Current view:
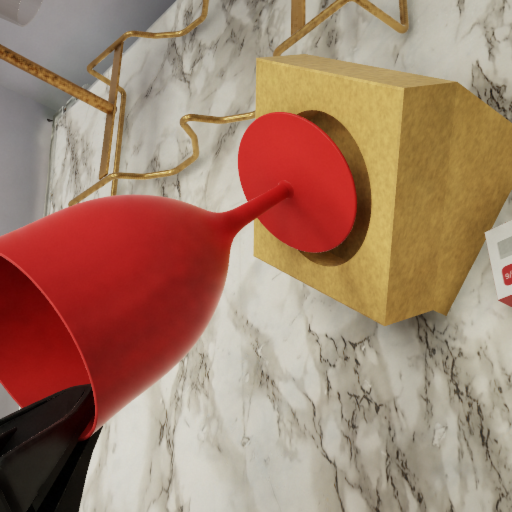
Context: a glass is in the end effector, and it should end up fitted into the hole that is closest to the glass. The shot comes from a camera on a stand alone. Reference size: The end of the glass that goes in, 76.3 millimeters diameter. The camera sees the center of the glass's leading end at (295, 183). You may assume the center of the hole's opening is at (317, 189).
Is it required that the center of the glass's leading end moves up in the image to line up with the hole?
No
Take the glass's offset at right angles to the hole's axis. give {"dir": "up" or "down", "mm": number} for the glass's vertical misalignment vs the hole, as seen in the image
{"dir": "up", "mm": 5.1}
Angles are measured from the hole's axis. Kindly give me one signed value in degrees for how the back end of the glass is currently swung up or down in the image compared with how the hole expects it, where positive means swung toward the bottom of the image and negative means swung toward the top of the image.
+14°
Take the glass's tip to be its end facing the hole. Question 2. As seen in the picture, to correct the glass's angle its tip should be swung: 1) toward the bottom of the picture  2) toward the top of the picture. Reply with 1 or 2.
1
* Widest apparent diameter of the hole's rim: 158 px
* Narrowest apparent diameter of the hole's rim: 97 px
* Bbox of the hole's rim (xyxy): [271, 110, 371, 266]
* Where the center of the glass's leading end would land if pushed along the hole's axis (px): (312, 180)
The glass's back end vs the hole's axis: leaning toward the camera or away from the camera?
Toward
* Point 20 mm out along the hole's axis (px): (286, 195)
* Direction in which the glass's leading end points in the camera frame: [0.65, -0.43, 0.63]
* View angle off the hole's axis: 52 degrees
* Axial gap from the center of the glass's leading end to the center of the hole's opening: 11.0 mm
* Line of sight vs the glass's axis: 46 degrees
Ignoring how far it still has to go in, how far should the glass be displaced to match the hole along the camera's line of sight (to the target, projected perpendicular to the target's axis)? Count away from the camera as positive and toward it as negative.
-2.6 mm
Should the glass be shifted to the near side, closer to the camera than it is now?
Yes
